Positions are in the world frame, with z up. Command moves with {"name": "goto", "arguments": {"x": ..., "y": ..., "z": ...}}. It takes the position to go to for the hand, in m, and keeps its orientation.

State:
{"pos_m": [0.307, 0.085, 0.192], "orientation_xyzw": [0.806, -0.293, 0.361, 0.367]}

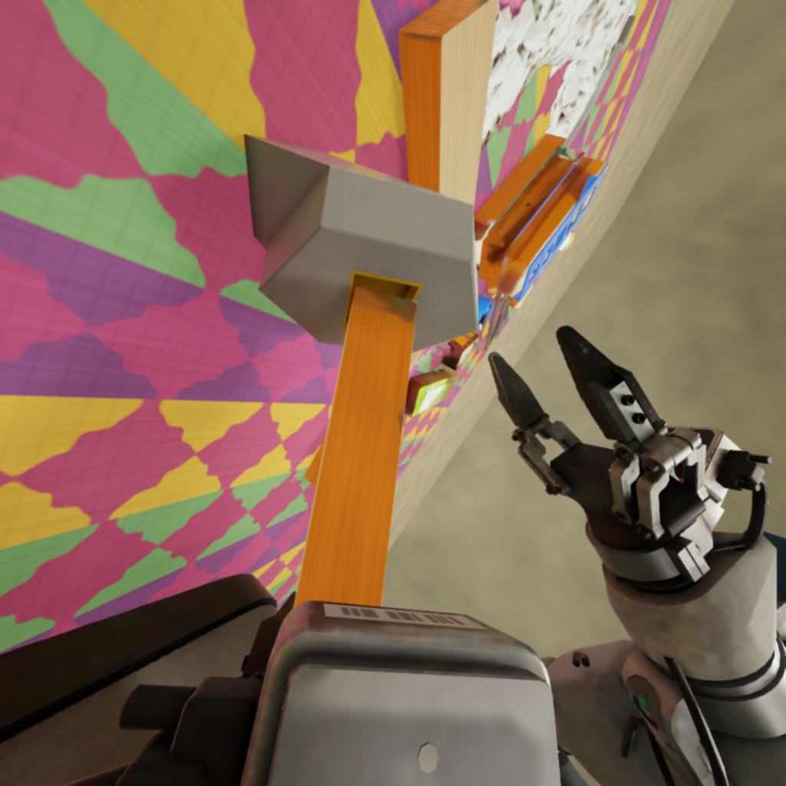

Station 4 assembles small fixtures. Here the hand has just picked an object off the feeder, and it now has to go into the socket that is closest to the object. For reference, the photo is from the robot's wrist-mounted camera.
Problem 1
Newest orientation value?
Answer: [0.806, -0.293, 0.361, 0.367]
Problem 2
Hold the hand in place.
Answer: {"name": "goto", "arguments": {"x": 0.307, "y": 0.085, "z": 0.192}}
